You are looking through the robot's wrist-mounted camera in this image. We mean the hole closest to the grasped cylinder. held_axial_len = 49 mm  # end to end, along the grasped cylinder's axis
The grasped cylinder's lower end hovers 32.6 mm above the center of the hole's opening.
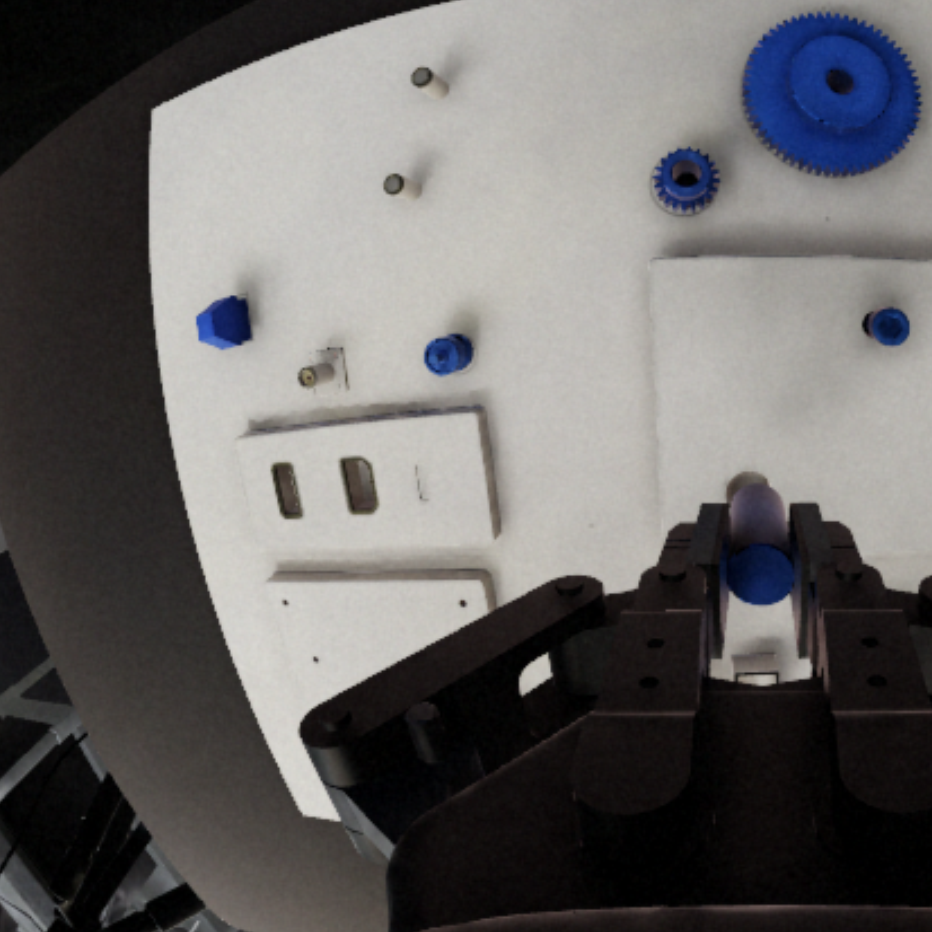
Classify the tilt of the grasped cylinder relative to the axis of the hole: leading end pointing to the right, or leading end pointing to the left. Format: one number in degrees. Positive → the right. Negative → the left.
+4
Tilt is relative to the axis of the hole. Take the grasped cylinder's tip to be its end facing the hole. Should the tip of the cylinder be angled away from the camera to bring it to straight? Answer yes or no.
no
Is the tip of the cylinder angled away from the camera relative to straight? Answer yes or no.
yes
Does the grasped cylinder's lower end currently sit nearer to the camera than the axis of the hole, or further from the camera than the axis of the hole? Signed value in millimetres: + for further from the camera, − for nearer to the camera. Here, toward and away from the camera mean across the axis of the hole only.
-6
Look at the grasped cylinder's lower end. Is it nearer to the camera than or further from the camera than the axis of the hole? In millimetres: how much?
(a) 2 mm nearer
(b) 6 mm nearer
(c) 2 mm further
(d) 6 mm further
b
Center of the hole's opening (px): [749, 494]
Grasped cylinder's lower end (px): [757, 508]
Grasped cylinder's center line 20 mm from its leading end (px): [759, 531]
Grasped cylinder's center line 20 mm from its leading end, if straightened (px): [764, 532]
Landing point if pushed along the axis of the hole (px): [748, 477]
